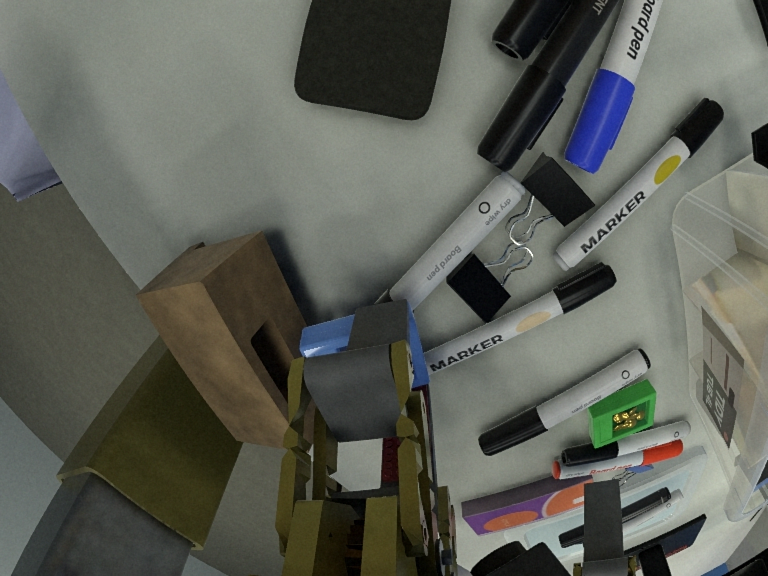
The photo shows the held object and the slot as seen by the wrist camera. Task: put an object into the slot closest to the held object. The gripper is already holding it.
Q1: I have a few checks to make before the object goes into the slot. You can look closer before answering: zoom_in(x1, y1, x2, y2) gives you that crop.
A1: zoom_in(210, 240, 450, 480)
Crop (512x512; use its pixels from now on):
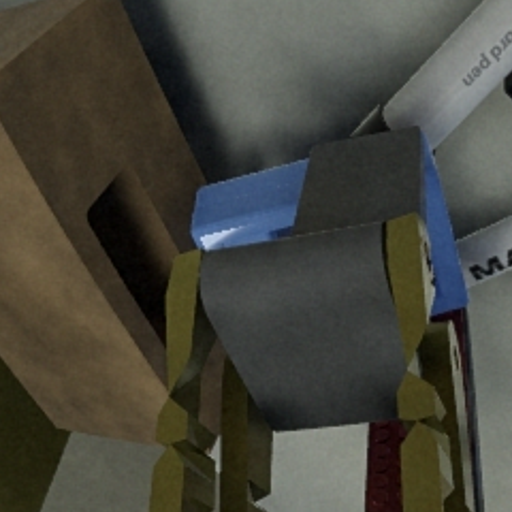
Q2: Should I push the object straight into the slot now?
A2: Not yet. Tilt the object's back end 13° down in the image and 19° towards the camera, pivoting on its leading end. Turn it 3° clockwise, as seen from its back end. Move the object 2.2 mm up in the image and 18.6 mm towards the camera. Then guide it straight in.
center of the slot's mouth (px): (152, 266)
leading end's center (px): (224, 276)
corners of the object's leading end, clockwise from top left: (193, 185), (254, 313), (254, 361), (187, 231)
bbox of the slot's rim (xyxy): [83, 160, 210, 365]
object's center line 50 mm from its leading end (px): (431, 223)
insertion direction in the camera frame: [-0.91, 0.11, 0.40]
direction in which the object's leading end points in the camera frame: [-0.96, 0.26, 0.03]
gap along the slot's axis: 6.5 mm
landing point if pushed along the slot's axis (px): (202, 276)
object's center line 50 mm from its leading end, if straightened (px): (424, 273)
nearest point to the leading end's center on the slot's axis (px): (175, 266)
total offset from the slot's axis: 18.7 mm
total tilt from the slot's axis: 23°
